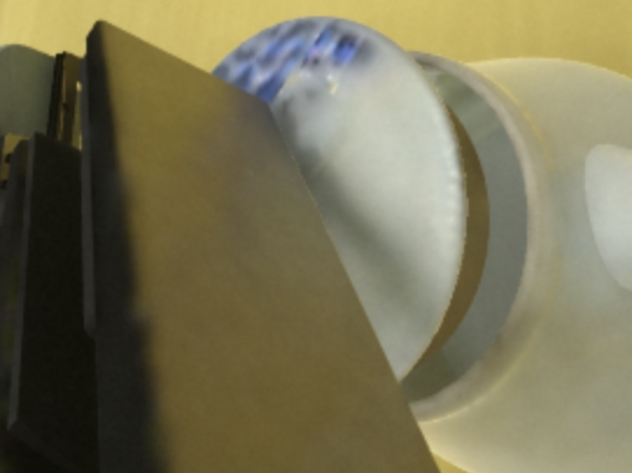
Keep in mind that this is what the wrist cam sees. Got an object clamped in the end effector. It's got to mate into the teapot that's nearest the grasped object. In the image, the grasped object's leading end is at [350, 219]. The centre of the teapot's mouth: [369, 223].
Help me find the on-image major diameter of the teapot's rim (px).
346 px

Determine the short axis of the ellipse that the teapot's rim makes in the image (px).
270 px

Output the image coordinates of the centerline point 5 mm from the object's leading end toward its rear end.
[331, 215]

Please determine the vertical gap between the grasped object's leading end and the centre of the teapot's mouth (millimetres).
3.9 mm

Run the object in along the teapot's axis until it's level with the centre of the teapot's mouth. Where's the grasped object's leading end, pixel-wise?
[364, 222]

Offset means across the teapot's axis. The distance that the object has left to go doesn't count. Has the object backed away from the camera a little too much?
Yes

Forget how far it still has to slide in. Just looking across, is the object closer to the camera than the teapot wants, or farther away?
farther away

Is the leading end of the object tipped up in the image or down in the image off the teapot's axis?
Up

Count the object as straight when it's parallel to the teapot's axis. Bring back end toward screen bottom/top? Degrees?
Toward screen top, 2°

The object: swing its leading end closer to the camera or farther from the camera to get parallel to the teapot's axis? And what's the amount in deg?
Closer, 2°
